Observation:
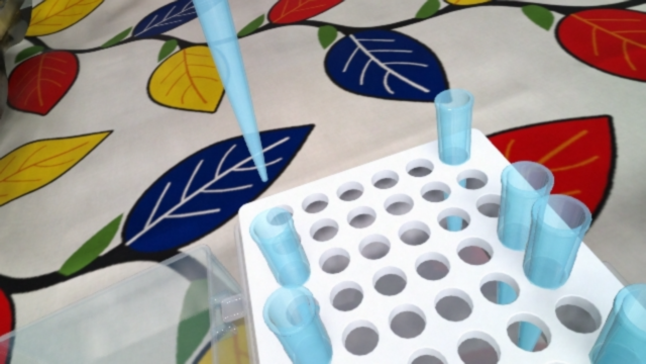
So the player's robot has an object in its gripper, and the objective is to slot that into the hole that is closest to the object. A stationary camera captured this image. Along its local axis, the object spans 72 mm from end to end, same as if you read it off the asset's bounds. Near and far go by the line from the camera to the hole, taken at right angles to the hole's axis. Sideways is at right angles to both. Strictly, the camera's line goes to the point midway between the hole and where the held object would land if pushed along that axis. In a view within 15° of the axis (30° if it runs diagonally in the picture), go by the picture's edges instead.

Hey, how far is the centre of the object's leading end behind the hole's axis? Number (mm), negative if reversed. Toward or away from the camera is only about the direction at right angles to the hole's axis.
+1.6
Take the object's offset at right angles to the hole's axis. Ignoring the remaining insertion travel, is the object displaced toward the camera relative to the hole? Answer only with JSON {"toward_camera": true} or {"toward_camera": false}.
{"toward_camera": false}
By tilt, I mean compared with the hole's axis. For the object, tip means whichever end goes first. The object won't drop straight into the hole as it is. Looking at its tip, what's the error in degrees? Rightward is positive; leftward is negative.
-5°
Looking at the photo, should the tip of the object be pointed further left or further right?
It should be pointed further right.
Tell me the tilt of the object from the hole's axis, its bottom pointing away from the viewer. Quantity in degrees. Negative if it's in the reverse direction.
-8
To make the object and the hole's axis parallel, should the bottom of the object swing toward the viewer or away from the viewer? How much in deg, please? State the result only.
8° away
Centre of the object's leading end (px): [265, 179]
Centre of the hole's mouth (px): [279, 214]
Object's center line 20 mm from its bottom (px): [244, 112]
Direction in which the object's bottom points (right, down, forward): [0.17, 0.80, 0.58]
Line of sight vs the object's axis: 57°
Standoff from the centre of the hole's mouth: 12.6 mm
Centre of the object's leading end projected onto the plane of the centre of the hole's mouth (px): [278, 210]
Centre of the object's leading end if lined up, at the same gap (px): [266, 183]
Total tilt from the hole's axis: 9°
